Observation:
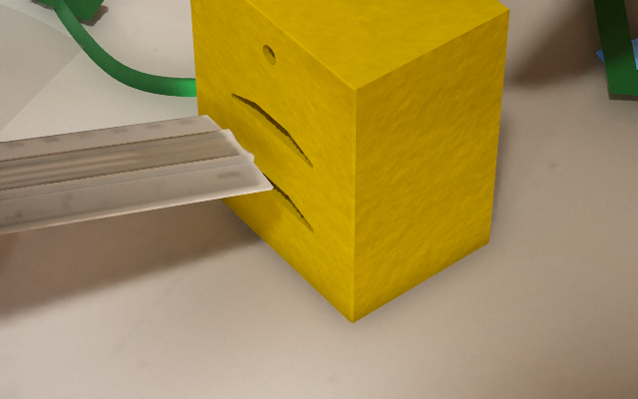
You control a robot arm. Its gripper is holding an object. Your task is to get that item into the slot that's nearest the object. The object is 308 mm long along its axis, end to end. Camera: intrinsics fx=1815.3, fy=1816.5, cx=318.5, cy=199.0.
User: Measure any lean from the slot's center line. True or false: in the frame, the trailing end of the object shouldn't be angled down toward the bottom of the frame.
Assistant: False
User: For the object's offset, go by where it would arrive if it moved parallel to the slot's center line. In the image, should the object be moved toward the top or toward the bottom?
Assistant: Top
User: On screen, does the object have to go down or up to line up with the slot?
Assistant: Up
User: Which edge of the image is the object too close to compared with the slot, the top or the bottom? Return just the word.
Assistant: bottom
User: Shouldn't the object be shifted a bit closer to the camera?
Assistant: Yes
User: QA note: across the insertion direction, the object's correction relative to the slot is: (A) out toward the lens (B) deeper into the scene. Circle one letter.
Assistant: A
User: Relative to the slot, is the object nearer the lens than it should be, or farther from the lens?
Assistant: Farther
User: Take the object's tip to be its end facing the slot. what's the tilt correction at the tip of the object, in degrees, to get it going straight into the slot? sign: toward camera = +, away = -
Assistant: +11°
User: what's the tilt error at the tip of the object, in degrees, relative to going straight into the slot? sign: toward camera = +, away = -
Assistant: -11°
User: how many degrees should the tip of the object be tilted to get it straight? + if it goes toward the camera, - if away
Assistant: +11°
